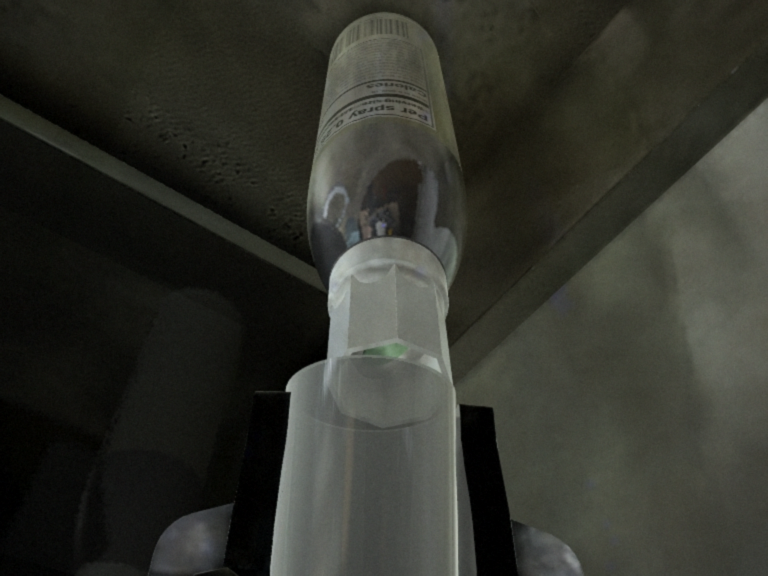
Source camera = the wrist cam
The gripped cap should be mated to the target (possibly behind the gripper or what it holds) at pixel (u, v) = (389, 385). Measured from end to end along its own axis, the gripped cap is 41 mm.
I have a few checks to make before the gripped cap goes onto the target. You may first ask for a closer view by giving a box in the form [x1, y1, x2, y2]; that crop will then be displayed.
[150, 156, 570, 576]
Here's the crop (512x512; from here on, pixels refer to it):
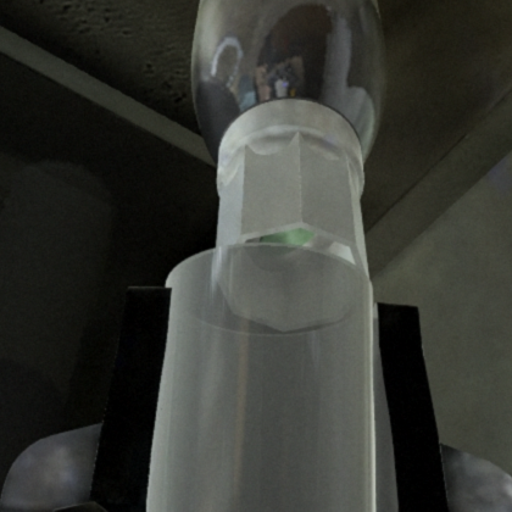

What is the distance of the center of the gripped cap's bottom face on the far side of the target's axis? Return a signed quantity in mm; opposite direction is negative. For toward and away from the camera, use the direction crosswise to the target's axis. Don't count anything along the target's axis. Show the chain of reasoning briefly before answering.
Leading end at (269, 294), target at (291, 279)
Gap along the axis ≈ 12.7 mm
Pushed straight on, it lands at (269, 243)
Its miss has a component of 36.2 px towards the camera
Scale that way ≈ 3.79 px/mm
Offset = 36.2 / 3.79 = 9.6 mm
Answer: -9.6

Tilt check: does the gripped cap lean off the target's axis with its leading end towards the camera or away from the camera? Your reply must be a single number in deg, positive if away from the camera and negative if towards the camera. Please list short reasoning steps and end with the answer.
If it were straight, the gripped cap would be seen about 47° from end-on
It's seen about 64° from end-on
Its back end leans 64 - 47 = 17° away from the camera, so its leading end points towards the camera
Answer: -17

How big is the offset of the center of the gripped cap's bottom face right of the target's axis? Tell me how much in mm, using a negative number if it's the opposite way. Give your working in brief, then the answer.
Leading end at (269, 294), target at (291, 279)
Gap along the axis ≈ 12.7 mm
Pushed straight on, it lands at (269, 243)
Its miss has a component of 21.8 px left
Scale that way ≈ 5.3 px/mm
Offset = 21.8 / 5.3 = 4.1 mm
Answer: -4.1

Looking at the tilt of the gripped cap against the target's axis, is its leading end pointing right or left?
right

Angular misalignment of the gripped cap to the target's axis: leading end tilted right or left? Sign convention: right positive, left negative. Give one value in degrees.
+2
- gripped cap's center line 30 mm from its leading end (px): (263, 473)
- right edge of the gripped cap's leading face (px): (372, 296)
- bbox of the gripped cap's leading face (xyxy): [165, 242, 373, 336]
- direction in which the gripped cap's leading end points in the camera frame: [0.02, -0.81, 0.58]
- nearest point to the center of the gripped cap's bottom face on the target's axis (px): (292, 330)
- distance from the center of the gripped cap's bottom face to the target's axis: 10.4 mm
